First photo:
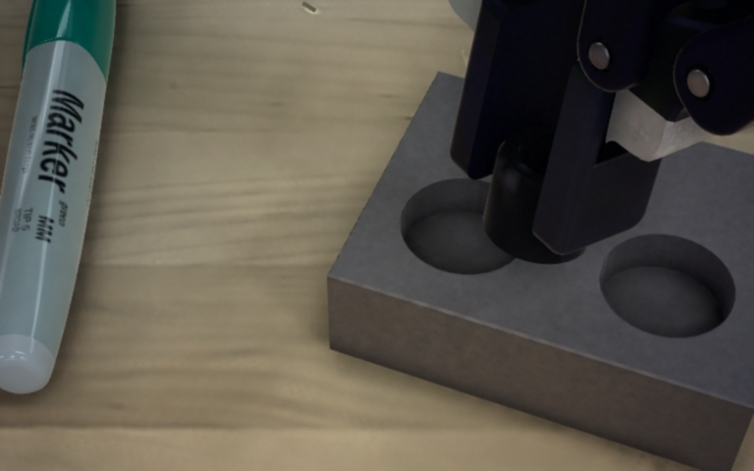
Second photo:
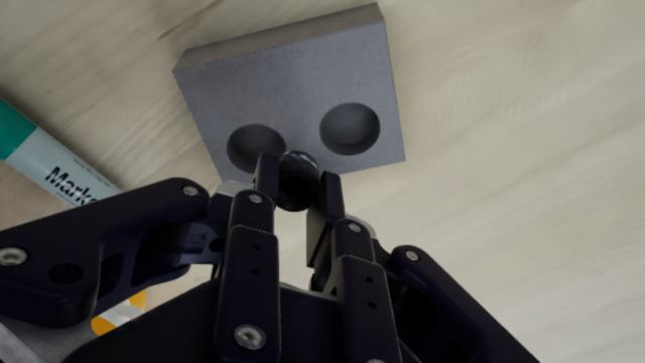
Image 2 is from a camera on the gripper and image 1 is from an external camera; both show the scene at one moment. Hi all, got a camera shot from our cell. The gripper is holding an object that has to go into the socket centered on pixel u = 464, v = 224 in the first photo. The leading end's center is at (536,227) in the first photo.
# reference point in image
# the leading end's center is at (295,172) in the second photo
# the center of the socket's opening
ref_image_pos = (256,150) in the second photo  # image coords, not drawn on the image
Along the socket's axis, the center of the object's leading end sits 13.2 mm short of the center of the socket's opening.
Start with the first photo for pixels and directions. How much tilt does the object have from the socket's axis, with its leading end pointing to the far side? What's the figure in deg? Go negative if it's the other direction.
-8

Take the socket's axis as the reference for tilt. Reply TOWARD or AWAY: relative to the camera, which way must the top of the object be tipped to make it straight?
TOWARD

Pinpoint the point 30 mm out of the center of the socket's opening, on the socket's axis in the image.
(473,116)

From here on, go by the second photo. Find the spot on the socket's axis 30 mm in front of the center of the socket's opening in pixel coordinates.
(249,191)

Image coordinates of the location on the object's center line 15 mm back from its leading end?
(294,189)

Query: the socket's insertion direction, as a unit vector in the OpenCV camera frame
[-0.02, -0.59, 0.81]

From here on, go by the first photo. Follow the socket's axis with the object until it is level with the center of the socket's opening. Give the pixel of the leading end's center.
(530,272)

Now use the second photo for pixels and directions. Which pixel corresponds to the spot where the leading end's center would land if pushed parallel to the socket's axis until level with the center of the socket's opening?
(296,155)

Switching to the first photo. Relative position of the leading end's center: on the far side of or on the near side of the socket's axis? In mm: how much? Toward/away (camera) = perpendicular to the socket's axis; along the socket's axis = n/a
near side, 10 mm

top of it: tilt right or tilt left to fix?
left

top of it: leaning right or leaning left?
right

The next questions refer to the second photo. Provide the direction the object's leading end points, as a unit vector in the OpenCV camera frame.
[-0.03, -0.45, 0.89]
